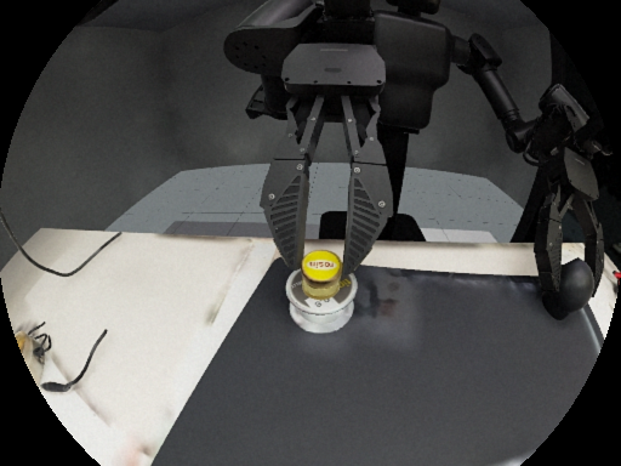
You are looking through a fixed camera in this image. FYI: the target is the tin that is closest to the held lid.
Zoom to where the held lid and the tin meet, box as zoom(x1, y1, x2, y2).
zoom(240, 220, 370, 350)
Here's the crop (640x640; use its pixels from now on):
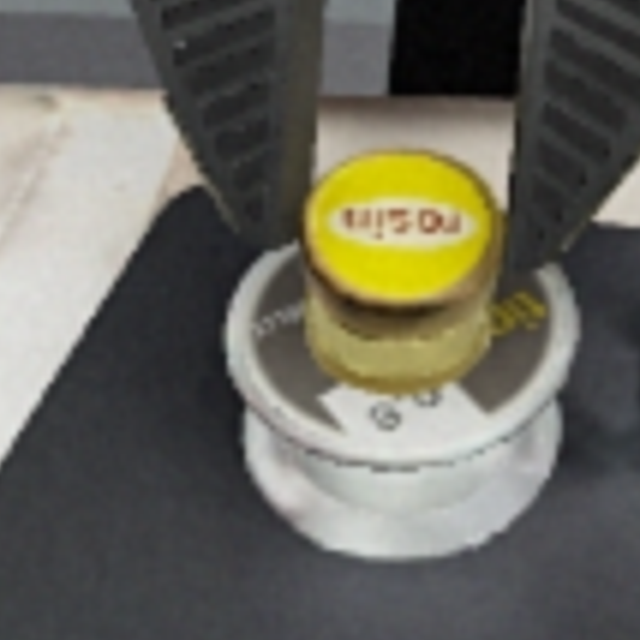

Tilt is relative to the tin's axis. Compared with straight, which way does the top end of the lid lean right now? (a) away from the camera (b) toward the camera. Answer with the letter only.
b

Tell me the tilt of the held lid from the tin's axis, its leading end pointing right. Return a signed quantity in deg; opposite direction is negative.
0
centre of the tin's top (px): [398, 277]
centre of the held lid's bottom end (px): [402, 253]
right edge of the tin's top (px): [486, 276]
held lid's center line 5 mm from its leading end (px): [402, 234]
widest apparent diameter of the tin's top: 174 px
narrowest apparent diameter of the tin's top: 126 px
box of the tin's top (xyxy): [311, 217, 485, 343]
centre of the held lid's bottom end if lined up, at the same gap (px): [398, 251]
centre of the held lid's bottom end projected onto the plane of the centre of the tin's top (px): [402, 279]
